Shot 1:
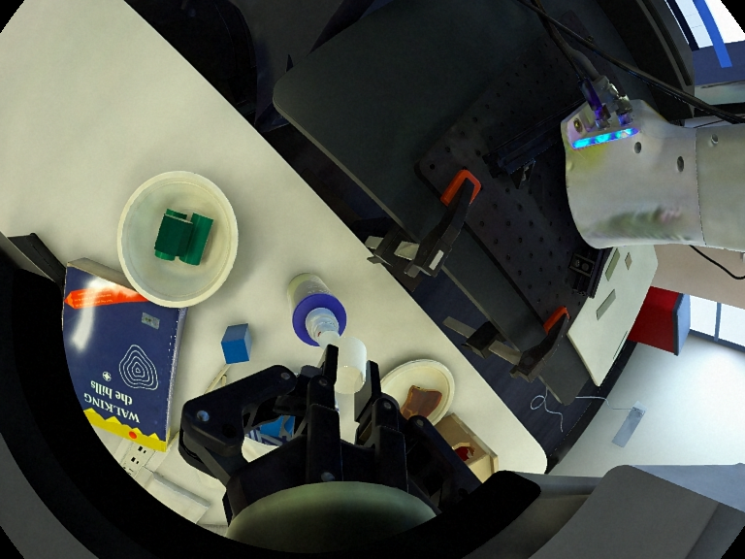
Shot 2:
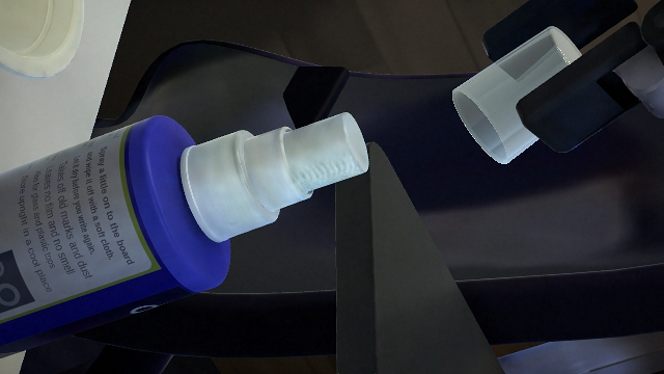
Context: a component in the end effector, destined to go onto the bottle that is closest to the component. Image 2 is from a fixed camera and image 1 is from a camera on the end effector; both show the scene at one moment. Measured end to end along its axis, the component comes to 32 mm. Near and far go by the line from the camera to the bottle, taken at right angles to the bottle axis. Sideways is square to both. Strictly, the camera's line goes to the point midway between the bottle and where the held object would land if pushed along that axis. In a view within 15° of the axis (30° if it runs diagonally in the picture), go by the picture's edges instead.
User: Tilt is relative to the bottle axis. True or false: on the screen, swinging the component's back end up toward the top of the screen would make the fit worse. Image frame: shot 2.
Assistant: True
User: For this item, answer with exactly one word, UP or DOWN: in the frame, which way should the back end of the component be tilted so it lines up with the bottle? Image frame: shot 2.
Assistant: DOWN
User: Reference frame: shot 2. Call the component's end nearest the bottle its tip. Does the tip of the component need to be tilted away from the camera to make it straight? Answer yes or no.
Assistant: no
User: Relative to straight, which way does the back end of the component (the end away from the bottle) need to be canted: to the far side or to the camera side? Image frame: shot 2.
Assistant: Far side
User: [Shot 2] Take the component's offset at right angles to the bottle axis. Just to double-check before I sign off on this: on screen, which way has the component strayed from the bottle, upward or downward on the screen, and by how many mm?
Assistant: Downward, 7.3 mm
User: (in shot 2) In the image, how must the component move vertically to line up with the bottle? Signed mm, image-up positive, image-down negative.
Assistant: +7.3 mm
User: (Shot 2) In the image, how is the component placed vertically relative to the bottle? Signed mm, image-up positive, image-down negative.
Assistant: -7.3 mm
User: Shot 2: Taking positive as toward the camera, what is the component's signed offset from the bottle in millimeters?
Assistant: -2.2 mm
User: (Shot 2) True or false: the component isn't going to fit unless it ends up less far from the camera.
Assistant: True
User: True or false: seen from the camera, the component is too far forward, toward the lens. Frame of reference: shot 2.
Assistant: False
